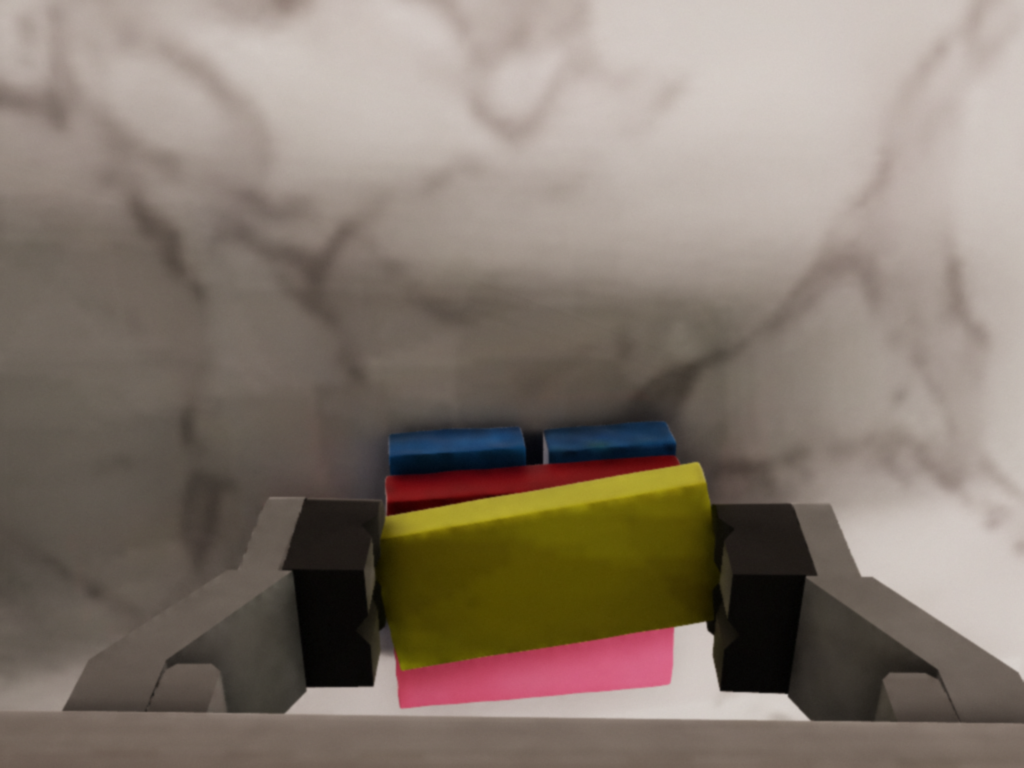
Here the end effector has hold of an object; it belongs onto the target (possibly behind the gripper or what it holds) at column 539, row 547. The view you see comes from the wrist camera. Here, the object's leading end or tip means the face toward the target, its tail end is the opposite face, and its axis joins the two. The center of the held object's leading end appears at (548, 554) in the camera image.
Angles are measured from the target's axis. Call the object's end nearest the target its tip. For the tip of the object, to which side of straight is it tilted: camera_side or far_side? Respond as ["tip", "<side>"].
["tip", "far_side"]
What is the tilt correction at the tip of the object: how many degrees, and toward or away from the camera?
9.8° toward the camera
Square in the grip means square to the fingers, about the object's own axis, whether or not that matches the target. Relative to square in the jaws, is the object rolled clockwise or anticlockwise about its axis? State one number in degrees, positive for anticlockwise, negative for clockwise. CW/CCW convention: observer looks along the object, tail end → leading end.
11.4
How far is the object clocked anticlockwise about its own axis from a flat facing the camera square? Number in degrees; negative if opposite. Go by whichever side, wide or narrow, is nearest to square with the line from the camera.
10.1
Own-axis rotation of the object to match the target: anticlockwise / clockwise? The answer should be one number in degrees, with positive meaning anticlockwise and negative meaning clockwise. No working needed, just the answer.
-10.0
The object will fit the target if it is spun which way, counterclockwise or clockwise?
clockwise
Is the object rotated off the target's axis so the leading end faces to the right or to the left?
right
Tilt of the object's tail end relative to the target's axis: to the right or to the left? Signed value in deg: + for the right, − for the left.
-5.8
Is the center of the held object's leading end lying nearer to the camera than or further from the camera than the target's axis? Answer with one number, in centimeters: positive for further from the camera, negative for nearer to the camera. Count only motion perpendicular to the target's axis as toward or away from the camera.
-0.74
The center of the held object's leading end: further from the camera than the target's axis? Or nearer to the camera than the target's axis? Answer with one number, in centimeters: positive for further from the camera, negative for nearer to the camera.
-0.74
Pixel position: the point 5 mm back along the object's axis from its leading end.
(548, 573)
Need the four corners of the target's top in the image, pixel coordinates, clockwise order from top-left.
(383, 501), (690, 478), (683, 589), (393, 614)
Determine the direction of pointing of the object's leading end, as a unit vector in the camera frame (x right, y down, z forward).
[0.02, -0.33, 0.94]
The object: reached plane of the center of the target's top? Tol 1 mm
no
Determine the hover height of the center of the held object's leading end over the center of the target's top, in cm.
1.20
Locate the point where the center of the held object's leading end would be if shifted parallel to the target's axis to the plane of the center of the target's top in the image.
(536, 504)
